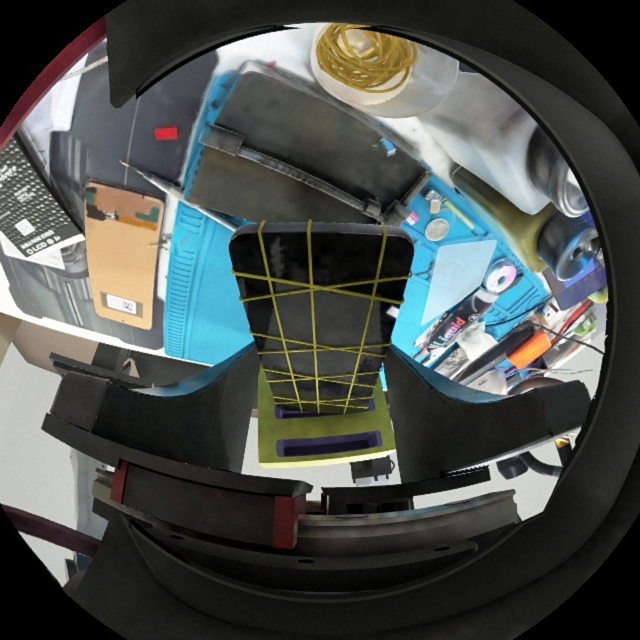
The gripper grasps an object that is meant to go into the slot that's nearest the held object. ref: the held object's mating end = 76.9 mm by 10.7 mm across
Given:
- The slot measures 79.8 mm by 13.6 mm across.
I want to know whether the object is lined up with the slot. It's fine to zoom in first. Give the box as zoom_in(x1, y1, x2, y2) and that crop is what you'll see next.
zoom_in(180, 130, 530, 480)
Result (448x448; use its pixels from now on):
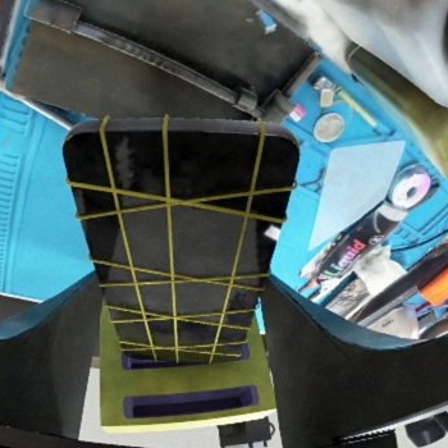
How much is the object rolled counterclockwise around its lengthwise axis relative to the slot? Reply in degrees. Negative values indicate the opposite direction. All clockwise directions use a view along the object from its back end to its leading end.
-9
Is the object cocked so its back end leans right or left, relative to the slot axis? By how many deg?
Left, 5°
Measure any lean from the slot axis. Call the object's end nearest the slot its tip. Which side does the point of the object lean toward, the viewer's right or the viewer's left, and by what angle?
The viewer's right, 5°
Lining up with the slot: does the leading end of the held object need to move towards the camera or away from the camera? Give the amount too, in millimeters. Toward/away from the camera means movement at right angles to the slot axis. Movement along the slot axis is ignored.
Away, 2.7 mm
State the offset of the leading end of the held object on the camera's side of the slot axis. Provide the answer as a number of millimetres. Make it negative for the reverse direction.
2.7
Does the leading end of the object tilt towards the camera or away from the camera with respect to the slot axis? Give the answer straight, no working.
Towards
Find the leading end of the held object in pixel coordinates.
x=181, y=356
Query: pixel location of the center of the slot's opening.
x=186, y=355
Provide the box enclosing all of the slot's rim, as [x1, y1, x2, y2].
[127, 341, 244, 368]
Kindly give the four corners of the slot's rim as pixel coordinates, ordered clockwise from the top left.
x=127, y=350, x=241, y=341, x=244, y=359, x=128, y=368
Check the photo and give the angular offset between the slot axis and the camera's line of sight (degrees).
21°
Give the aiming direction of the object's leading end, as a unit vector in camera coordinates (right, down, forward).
[0.01, 0.68, 0.73]
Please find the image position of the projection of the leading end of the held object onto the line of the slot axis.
x=187, y=354
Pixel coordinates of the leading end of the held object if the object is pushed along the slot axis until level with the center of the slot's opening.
x=181, y=358
